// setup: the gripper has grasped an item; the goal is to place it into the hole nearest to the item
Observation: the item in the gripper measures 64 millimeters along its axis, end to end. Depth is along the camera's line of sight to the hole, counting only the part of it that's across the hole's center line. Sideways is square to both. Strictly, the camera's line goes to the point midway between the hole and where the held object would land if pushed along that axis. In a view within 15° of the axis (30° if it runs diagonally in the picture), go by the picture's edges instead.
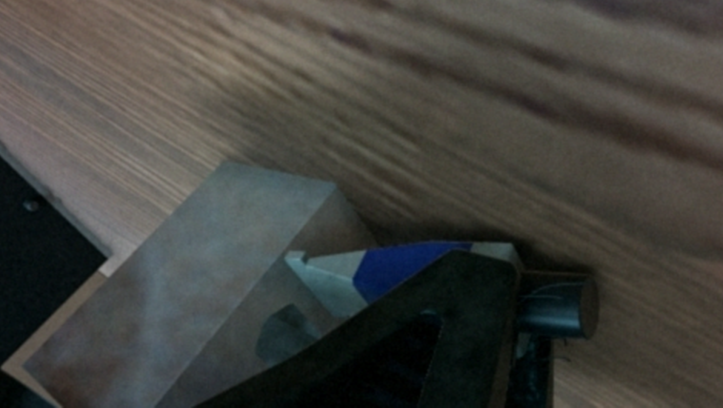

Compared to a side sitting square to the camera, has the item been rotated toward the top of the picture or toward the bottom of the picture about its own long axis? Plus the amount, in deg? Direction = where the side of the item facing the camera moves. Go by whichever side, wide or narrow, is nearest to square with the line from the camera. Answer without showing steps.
Up, 32°
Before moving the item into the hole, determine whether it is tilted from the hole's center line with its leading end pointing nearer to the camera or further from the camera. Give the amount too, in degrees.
Nearer, 4°
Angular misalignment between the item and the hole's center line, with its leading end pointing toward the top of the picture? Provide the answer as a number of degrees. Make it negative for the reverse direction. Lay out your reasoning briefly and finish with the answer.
Leading end at [311, 284]
50 mm back along its center line: [515, 301]
If it were straight, that would be at [492, 354]
The difference has a component of 60.2 px toward the top of the picture
At about 5.74 px/mm, that's 60.2 / 5.74 = 10.5 mm
Its rear end leans asin(10.5 / 50) = 12° that way, so its leading end points toward the bottom of the picture
Answer: -12
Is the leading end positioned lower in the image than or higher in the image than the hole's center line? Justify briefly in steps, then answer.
Leading end at [311, 284], hole at [294, 348]
Gap along the axis ≈ 2.3 mm
Pushed straight in, it lands at [305, 282]
Its miss has a component of 64.6 px toward the top of the picture
Scale that way ≈ 4.66 px/mm
Offset = 64.6 / 4.66 = 13.9 mm
Answer: Higher
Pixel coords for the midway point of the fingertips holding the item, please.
[505, 290]
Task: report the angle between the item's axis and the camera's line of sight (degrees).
48°
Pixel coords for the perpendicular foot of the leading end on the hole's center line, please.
[300, 351]
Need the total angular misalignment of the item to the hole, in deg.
13°
